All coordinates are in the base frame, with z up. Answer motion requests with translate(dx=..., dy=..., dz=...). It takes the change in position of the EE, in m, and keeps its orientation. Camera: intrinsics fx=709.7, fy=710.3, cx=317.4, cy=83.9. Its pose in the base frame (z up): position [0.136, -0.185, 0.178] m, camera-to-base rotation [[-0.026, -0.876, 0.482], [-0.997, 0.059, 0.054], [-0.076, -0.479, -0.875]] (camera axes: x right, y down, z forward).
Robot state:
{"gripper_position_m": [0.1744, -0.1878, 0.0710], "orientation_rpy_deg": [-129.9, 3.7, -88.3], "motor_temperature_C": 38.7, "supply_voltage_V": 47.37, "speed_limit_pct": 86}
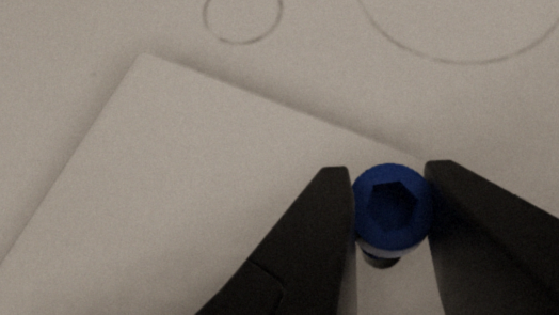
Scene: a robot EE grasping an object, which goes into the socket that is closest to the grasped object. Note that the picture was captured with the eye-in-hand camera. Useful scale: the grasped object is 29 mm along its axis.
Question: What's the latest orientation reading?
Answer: [-129.9, 3.7, -88.3]

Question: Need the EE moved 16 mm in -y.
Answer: translate(dx=0.0000, dy=-0.0160, dz=0.0000)

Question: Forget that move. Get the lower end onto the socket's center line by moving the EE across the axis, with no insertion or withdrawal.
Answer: translate(dx=0.0042, dy=-0.0008, dz=0.0000)
